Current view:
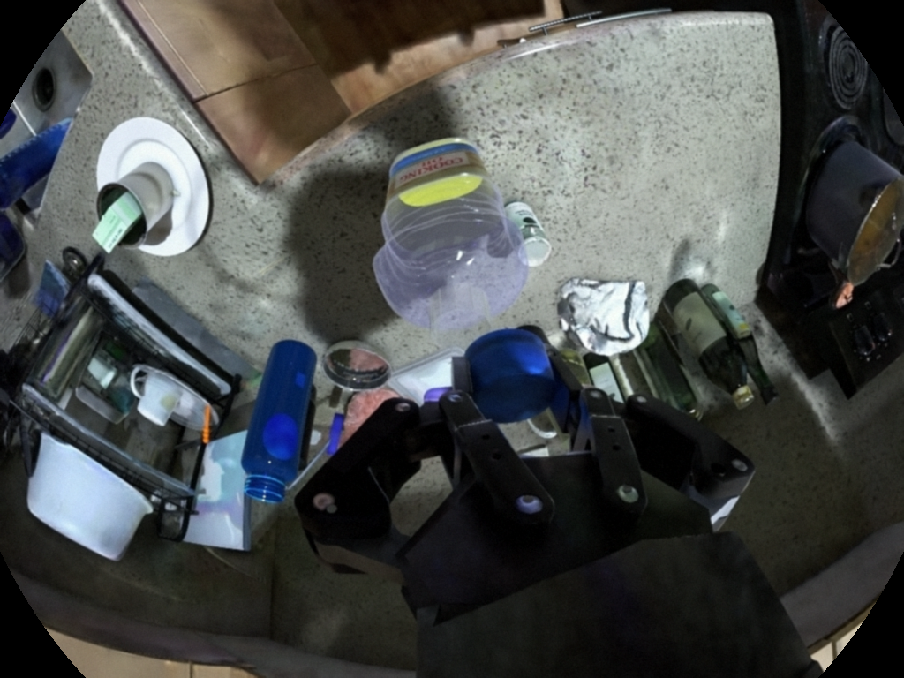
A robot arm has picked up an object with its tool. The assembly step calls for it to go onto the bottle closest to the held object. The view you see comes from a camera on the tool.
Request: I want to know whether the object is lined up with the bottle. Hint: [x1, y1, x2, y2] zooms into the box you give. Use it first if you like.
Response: [380, 230, 590, 440]
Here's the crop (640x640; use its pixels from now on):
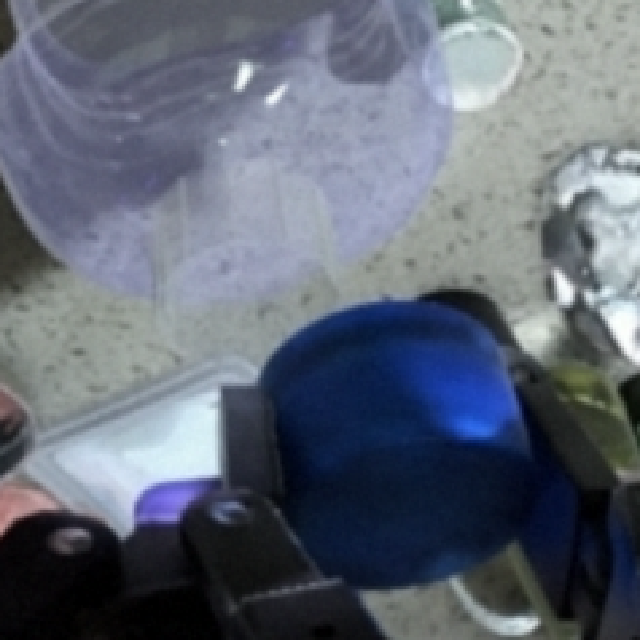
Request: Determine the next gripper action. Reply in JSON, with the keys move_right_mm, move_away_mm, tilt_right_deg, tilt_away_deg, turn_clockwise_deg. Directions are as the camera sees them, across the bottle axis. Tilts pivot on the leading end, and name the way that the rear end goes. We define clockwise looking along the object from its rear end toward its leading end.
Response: {"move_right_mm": -20.1, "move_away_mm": 6.6, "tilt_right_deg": 1, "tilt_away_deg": 1, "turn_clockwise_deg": 0}
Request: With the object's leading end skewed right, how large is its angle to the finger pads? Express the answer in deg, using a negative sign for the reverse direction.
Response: -2
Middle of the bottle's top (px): (249, 309)
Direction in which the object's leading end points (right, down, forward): [-0.05, -0.73, 0.68]
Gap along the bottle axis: 0.0281 m
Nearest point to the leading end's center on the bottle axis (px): (263, 430)
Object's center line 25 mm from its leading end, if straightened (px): (405, 516)
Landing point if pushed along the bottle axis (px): (353, 266)
